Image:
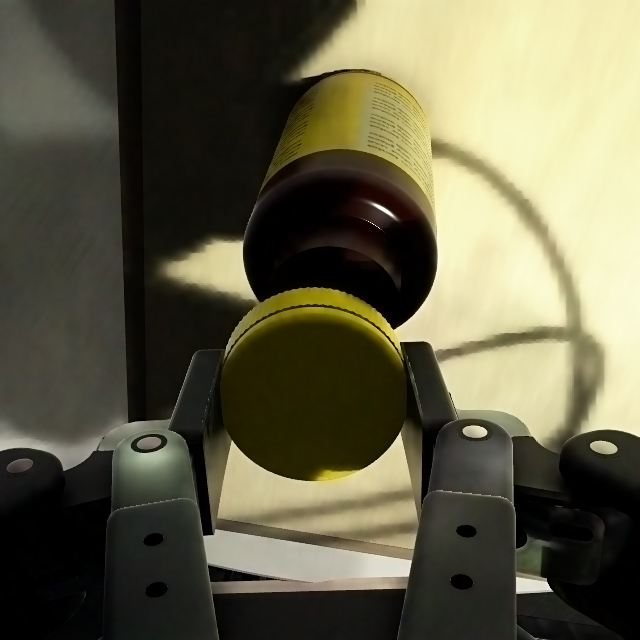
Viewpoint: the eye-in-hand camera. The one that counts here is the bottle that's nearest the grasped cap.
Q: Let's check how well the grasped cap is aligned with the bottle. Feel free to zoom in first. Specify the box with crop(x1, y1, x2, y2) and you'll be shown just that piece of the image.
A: crop(130, 150, 500, 520)
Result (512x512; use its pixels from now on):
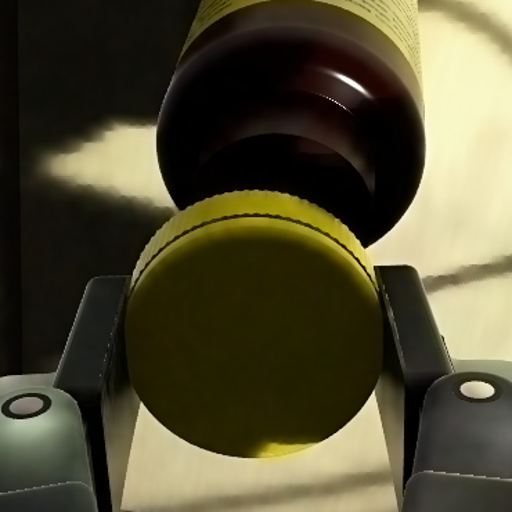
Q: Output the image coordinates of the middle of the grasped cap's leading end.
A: x=254, y=306
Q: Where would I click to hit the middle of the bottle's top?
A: x=279, y=215
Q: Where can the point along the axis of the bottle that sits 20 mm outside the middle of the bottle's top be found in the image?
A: x=269, y=286
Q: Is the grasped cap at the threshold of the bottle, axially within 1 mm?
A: No
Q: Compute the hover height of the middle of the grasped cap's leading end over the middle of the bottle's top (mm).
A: 17.7 mm
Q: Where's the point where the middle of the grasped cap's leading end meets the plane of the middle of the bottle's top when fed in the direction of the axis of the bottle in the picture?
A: x=264, y=243
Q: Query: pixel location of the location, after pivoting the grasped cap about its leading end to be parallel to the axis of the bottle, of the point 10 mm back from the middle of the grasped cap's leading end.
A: x=247, y=347
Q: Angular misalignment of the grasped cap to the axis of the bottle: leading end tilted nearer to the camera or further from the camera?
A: Further
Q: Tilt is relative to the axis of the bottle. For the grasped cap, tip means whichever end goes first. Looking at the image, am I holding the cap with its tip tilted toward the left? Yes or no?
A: Yes
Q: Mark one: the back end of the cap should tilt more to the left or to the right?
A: left
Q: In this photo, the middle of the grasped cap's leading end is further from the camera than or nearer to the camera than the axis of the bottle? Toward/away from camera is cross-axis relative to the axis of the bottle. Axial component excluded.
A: Further
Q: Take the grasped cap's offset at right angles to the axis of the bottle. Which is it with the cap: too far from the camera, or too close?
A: Too far from the camera, 6.3 mm.
